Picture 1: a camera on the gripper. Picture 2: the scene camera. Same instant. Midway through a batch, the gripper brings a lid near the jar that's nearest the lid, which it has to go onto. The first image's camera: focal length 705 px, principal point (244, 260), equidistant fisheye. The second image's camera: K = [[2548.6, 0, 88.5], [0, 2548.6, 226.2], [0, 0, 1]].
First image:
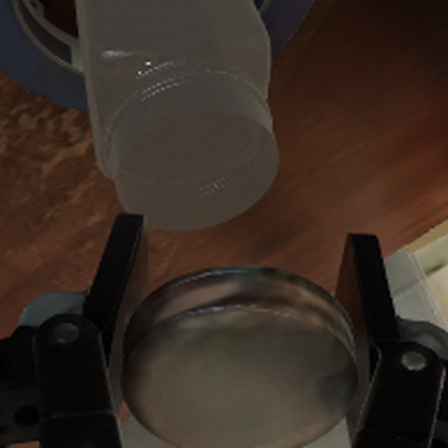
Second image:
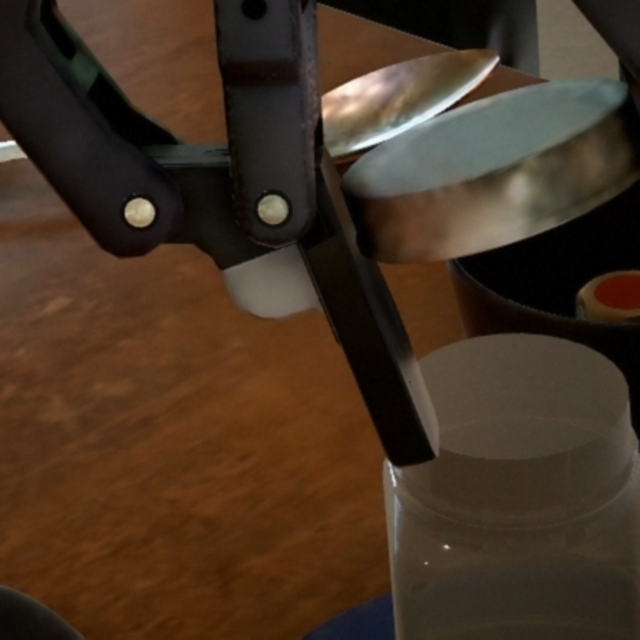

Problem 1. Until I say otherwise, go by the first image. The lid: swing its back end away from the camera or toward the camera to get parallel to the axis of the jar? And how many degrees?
Away, 16°
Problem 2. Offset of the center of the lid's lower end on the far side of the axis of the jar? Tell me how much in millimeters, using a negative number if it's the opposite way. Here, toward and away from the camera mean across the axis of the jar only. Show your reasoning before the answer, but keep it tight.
The first image: leading end at (239, 351), jar at (198, 176)
The second image: leading end at (505, 200), jar at (510, 392)
Let g be the gap along the axis, d the offset away from the first image's camera, and s the offset to the right in the first image
s ≈ -1.6 mm
In the first image it looks 34.7 mm out along the axis: 0.74 g + 0.68 d = 34.7
In the second image it looks 28.2 mm out along the axis: 0.84 g - 0.53 d + 0.15 s = 28.2
Solving: g = 39.2 mm, d = 8.4 mm
=> 8.4
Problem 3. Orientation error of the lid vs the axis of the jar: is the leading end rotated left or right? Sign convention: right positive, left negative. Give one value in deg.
11
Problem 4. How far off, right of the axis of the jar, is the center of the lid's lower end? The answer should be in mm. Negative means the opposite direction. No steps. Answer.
-1.6
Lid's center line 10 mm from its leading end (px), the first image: (239, 391)
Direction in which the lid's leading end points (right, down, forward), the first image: [0.00, -0.63, 0.77]
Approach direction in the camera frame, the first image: [-0.24, -0.78, 0.57]
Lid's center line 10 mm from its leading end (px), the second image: (483, 138)
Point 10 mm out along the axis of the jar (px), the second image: (507, 338)
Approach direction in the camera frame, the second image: [0.13, 0.87, 0.48]
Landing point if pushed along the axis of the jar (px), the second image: (517, 423)
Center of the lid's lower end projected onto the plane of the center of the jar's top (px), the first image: (198, 203)
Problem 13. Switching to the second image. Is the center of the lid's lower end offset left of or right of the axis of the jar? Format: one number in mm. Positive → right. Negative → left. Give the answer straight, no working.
0.8
